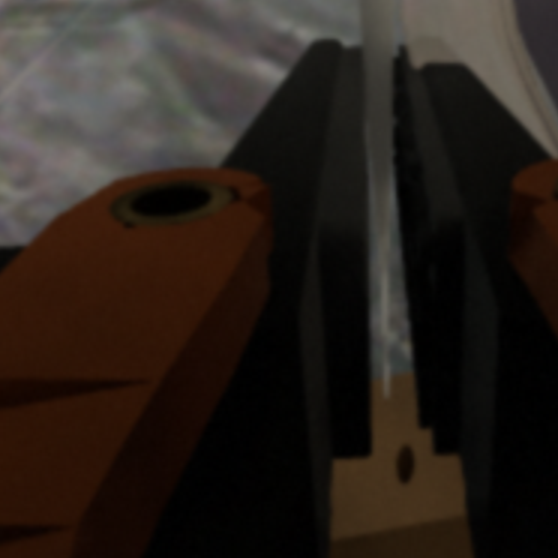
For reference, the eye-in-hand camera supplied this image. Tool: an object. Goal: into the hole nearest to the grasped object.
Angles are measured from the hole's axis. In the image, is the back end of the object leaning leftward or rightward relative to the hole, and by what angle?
Rightward, 12°
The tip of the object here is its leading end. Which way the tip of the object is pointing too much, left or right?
It points too much to the left.
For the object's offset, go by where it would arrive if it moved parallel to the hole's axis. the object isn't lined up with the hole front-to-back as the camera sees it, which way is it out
back, away from the camera
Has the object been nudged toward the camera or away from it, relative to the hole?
Away from it
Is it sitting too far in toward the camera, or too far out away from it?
Too far out away from it
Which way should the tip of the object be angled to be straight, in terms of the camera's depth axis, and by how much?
Toward the camera, 4°
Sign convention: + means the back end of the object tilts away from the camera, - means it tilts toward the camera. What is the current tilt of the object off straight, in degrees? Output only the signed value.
-4
